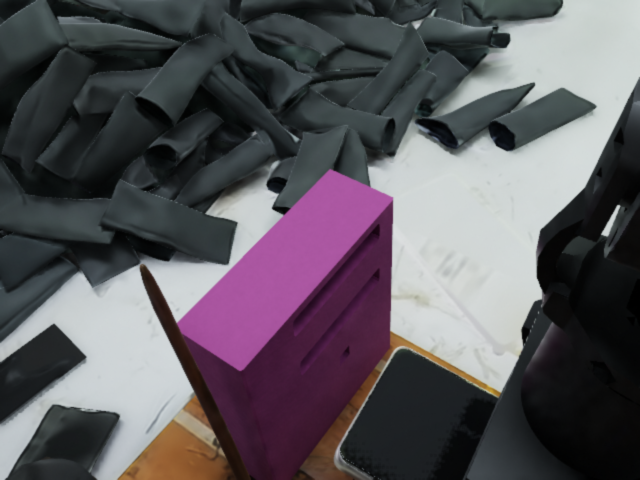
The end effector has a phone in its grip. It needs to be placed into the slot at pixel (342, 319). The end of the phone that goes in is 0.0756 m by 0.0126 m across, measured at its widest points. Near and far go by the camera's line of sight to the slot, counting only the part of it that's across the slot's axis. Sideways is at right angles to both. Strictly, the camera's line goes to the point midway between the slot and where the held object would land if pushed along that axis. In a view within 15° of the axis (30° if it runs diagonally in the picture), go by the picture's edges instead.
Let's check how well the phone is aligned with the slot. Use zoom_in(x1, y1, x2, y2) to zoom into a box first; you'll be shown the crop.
zoom_in(150, 120, 510, 480)
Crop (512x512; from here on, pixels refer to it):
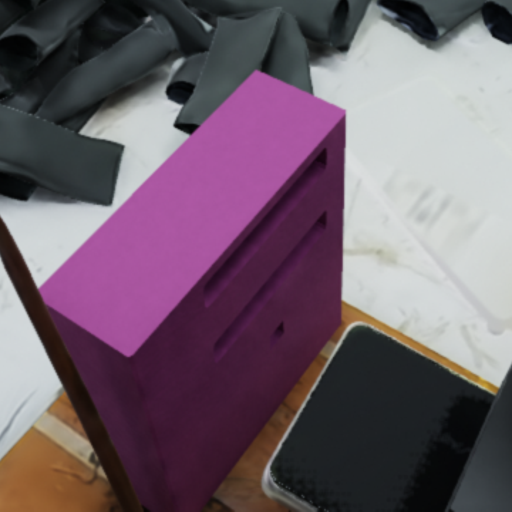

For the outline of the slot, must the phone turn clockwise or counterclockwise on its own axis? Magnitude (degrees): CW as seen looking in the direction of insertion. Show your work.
Across its leading end, its midline runs from x=258, y=479 to x=347, y=326
Matched to the slot, that would run from x=258, y=479 to x=347, y=325
So it's rolled about 1° clockwise
Final answer: counterclockwise, 1°

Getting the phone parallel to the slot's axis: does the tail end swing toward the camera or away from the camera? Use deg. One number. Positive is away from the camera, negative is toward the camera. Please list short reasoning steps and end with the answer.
If it were straight, the phone would be seen about 74° from end-on
It's seen about 86° from end-on
Its tail end leans 86 - 74 = 12° away from the camera, so its leading end points toward the camera
Final answer: -12

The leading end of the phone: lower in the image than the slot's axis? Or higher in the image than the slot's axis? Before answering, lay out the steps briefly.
Leading end at x=305, y=398, slot at x=273, y=284
Gap along the axis ≈ 34.6 mm
Pushed straight in, it lands at x=230, y=352
Its miss has a component of 80.6 px down in the image
Scale that way ≈ 2.6 px/mm
Offset = 80.6 / 2.6 = 31.0 mm
Final answer: lower
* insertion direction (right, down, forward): [-0.81, -0.41, 0.43]
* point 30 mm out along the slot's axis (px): x=338, y=320
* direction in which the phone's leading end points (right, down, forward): [-0.86, -0.45, 0.24]
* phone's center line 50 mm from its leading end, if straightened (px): x=425, y=472
